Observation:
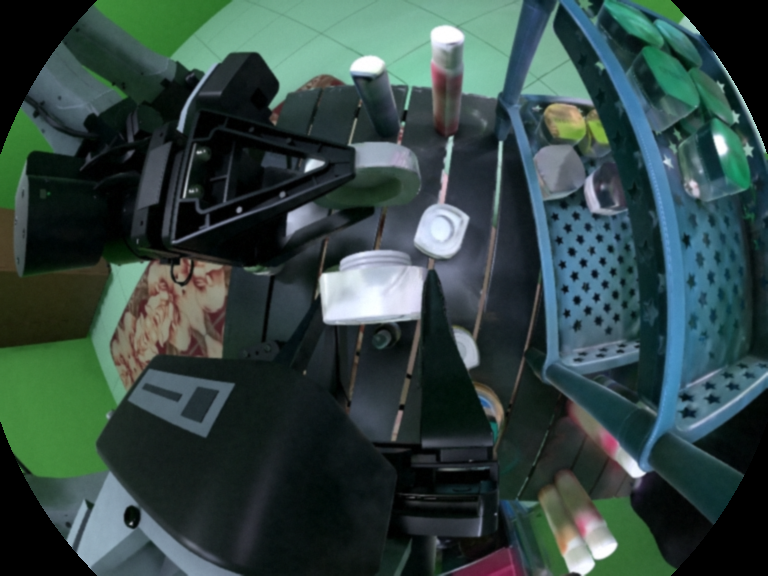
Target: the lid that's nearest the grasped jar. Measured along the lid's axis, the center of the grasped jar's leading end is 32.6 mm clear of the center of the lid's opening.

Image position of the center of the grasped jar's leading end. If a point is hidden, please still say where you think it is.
[375, 261]
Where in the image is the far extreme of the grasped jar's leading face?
[375, 270]
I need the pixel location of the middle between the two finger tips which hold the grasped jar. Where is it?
[377, 287]
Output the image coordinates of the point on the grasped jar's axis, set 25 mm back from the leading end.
[379, 310]
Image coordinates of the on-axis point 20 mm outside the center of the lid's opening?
[367, 230]
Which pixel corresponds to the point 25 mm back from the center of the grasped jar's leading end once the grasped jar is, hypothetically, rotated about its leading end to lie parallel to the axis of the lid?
[379, 310]
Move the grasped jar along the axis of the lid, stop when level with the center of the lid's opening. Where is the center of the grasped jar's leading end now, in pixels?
[370, 201]
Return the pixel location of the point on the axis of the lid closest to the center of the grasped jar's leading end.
[369, 257]
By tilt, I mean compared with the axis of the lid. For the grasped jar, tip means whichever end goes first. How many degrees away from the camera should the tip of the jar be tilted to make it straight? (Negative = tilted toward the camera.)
-7°
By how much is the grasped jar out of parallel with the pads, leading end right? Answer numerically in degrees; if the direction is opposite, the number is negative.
0
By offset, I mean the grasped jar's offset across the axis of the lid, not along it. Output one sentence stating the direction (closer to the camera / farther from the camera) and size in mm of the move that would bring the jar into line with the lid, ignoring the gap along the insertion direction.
Move it 14.1 mm closer to the camera.
